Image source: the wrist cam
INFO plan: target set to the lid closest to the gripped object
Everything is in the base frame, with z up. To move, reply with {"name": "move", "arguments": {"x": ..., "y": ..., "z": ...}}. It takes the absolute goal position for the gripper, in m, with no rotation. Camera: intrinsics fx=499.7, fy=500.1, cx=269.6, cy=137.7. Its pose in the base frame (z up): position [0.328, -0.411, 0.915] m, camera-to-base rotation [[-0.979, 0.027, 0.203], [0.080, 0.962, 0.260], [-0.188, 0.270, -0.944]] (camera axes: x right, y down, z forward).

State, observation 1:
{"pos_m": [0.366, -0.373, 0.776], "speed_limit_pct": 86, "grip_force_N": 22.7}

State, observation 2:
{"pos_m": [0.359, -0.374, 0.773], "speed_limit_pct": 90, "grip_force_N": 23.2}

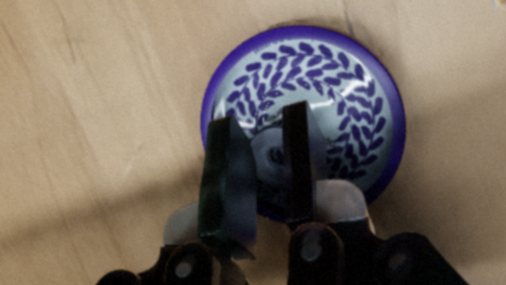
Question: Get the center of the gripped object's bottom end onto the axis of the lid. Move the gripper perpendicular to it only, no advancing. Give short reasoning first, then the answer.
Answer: Now at [0.359, -0.374, 0.773]
Move by [-0.006, -0.006, 0.000]
x: 0.359 - 0.006 = 0.353
y: -0.374 - 0.006 = -0.380
z: 0.773 + 0.000 = 0.773
Answer: {"name": "move", "arguments": {"x": 0.353, "y": -0.380, "z": 0.773}}
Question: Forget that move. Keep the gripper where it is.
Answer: {"name": "move", "arguments": {"x": 0.359, "y": -0.374, "z": 0.773}}
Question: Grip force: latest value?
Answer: 23.2 N
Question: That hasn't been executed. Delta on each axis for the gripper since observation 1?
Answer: [-0.007, -0.001, -0.003]
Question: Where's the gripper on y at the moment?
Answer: -0.374 m
